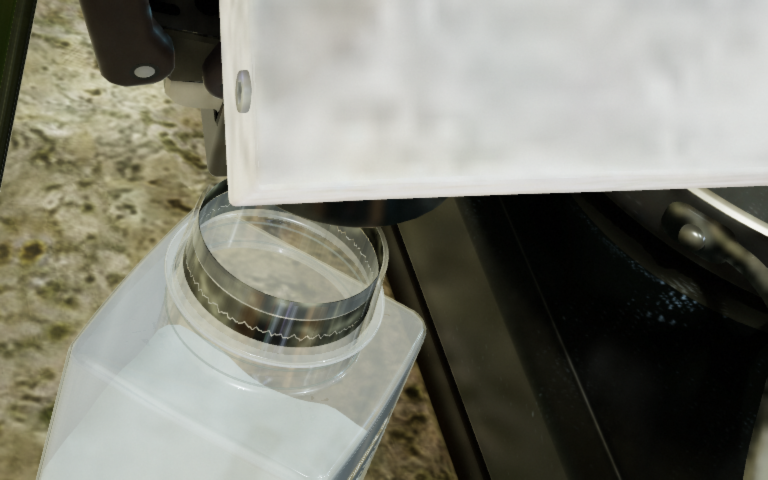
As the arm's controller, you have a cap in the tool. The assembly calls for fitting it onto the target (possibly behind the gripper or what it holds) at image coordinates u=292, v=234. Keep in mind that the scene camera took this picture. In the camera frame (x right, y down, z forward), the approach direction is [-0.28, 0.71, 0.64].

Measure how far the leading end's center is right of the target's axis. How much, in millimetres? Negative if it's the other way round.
4.6
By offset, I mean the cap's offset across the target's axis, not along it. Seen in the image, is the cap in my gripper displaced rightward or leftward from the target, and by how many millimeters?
Rightward, 4.6 mm
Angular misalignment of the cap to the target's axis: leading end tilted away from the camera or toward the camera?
Away
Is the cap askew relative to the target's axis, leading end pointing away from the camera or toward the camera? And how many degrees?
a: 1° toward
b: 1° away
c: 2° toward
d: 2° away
d
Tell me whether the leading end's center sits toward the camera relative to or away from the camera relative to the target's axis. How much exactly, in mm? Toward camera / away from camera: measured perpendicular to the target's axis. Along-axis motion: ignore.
Toward, 5.7 mm
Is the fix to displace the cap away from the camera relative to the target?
Yes
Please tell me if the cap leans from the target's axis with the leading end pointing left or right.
Right
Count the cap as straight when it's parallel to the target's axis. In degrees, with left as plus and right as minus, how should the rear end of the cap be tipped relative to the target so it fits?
-8°
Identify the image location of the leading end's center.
(344, 147)
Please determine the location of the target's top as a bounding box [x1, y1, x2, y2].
[193, 166, 389, 308]
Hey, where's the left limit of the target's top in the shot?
(196, 200)
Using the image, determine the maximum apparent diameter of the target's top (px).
202 px
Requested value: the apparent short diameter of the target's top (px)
132 px
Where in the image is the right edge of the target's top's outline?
(388, 268)
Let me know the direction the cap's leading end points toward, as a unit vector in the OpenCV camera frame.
[-0.15, 0.73, 0.67]
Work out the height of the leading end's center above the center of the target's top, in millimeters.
34.6 mm
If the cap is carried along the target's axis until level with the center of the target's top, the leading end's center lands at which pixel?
(305, 255)
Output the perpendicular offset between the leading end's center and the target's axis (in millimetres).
7.3 mm
